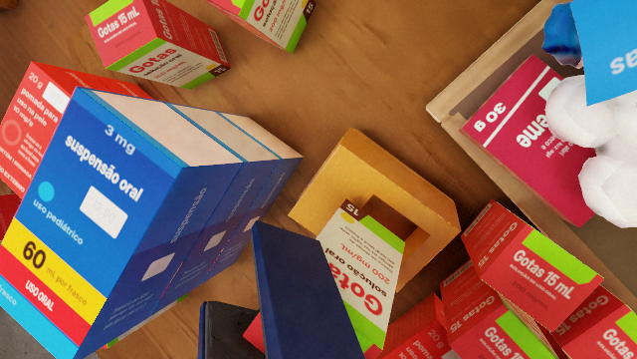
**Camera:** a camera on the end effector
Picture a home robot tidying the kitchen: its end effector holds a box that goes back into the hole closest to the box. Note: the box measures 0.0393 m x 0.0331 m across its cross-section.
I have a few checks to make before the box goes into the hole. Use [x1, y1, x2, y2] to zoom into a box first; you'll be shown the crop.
[240, 119, 480, 359]
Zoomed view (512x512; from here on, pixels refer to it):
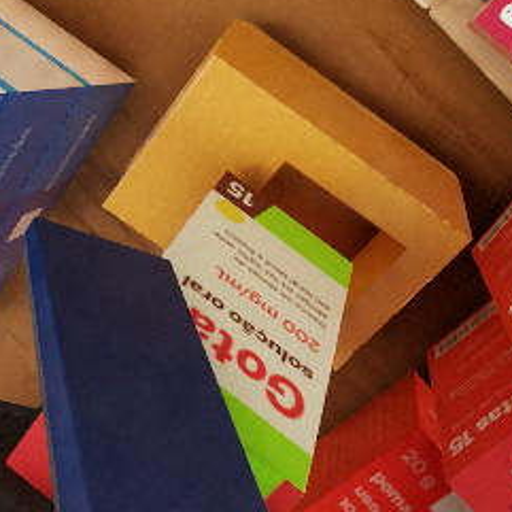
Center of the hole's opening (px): (307, 247)
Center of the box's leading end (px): (252, 262)
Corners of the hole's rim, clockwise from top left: (285, 160), (408, 248), (328, 328), (212, 246)
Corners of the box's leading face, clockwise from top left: (227, 168), (354, 263), (277, 351), (158, 260)
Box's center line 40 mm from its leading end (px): (216, 336)
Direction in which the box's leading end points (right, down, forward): [0.29, -0.25, 0.92]
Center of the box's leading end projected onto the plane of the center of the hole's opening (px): (260, 232)
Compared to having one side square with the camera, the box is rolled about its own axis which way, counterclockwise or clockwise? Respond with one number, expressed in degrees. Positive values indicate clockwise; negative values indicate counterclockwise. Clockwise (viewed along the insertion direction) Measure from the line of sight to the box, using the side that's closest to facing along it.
11
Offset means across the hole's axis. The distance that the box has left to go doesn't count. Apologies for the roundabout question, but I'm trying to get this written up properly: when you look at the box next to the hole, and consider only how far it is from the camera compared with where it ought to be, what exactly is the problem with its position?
It's too close to the camera
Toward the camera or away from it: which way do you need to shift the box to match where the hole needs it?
Away
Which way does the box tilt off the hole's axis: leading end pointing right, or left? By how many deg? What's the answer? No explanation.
Right, 5°
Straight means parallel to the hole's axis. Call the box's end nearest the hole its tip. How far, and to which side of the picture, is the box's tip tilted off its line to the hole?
5° to the right
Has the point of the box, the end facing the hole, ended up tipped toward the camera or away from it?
Away from it
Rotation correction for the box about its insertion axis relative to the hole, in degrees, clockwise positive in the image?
+2
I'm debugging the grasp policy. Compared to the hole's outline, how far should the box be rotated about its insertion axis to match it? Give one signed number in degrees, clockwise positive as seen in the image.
2°
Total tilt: 8°
